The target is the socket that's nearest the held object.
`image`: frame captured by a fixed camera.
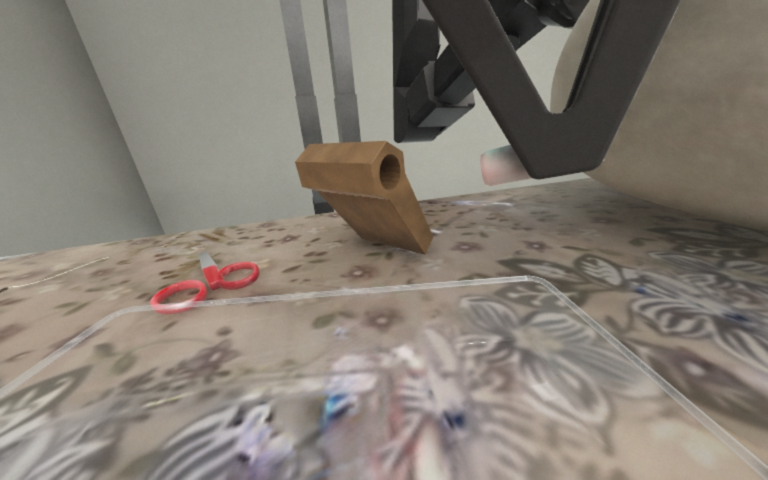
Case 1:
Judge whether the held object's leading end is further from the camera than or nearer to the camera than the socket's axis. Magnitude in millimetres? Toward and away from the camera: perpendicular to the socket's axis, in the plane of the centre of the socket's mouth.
further, 9.4 mm

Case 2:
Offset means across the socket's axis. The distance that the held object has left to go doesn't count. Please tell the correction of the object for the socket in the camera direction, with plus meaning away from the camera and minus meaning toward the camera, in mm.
-9.4 mm

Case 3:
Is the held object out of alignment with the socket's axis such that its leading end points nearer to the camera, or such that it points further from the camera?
nearer

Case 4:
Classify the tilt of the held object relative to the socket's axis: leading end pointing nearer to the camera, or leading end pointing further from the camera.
nearer

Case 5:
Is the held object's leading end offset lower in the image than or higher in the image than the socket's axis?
higher

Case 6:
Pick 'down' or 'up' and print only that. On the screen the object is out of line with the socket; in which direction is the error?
up

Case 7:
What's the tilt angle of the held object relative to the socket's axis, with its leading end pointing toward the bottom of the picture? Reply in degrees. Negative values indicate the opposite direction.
15

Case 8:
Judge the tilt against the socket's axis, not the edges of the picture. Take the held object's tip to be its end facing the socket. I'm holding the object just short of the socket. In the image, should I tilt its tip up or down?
Up
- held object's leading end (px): [483, 170]
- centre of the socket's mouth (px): [390, 172]
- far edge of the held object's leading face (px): [486, 171]
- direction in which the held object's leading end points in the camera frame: [-0.85, 0.10, 0.52]
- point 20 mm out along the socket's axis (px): [443, 175]

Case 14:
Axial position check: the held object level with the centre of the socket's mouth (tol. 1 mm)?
no
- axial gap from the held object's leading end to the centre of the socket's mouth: 28.9 mm
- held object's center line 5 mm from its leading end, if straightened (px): [500, 170]
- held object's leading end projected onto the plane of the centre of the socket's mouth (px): [405, 167]
